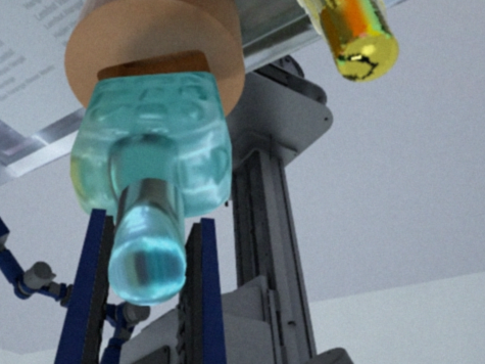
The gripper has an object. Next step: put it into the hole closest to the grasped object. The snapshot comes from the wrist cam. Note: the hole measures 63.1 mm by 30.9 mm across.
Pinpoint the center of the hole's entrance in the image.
(155, 80)
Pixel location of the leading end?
(157, 98)
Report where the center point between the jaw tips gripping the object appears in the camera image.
(150, 237)
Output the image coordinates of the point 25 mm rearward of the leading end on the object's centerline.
(156, 123)
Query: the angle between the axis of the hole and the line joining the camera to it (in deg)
40
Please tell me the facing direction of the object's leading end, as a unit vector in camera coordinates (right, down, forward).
[-0.05, -0.54, 0.84]
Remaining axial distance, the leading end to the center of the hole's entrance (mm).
24 mm
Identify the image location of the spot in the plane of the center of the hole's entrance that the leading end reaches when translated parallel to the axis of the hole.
(161, 68)
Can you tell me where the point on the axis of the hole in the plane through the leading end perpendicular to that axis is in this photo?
(151, 110)
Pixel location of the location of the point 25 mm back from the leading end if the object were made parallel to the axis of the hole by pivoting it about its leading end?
(153, 134)
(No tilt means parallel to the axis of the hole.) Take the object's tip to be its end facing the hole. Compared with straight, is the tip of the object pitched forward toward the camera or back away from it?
The tip is pitched back away from the camera.
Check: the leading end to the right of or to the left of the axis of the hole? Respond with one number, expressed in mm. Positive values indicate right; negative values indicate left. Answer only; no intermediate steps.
2
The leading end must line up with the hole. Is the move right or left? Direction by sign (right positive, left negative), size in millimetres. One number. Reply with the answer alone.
-2
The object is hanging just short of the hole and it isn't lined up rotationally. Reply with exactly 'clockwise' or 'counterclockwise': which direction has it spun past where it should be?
clockwise
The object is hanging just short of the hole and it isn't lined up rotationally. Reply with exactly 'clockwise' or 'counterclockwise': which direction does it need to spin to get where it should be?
counterclockwise
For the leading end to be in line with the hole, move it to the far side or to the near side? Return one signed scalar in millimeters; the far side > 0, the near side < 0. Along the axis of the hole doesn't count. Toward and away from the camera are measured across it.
9
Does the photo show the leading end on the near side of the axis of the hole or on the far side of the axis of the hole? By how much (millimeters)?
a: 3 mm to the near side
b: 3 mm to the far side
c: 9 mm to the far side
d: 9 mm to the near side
d
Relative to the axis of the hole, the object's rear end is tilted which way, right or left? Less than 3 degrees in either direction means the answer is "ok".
ok
